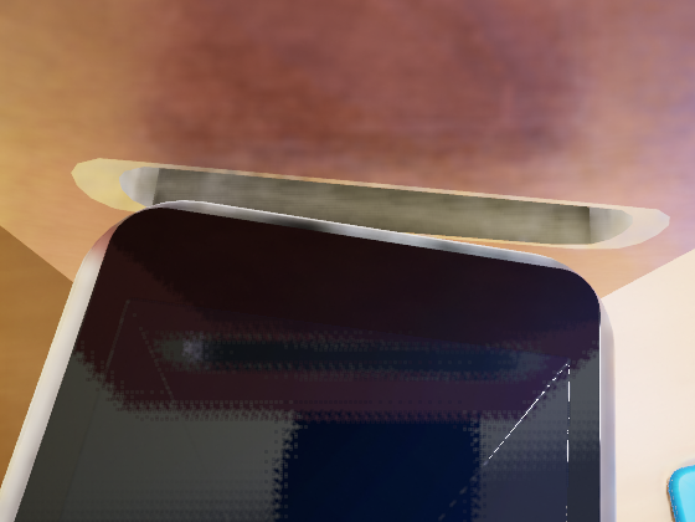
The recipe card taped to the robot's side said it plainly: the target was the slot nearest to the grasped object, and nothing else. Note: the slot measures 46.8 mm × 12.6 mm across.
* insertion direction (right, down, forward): [0.02, -0.93, 0.38]
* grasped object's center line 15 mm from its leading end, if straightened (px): (359, 408)
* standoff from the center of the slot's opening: 2.5 mm
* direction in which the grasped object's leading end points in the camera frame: [0.08, -0.88, 0.47]
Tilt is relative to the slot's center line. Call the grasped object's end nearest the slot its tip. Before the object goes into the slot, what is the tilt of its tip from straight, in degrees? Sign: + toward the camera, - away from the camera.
-5.1°
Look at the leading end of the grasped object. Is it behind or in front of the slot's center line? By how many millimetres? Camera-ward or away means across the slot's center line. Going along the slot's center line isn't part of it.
in front, 0.6 mm
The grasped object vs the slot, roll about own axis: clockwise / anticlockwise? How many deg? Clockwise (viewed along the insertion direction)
anticlockwise, 0.7 degrees
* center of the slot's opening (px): (389, 211)
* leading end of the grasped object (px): (371, 235)
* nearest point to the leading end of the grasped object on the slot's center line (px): (388, 237)
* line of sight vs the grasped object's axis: 68.7 degrees
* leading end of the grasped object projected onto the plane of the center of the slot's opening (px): (373, 209)
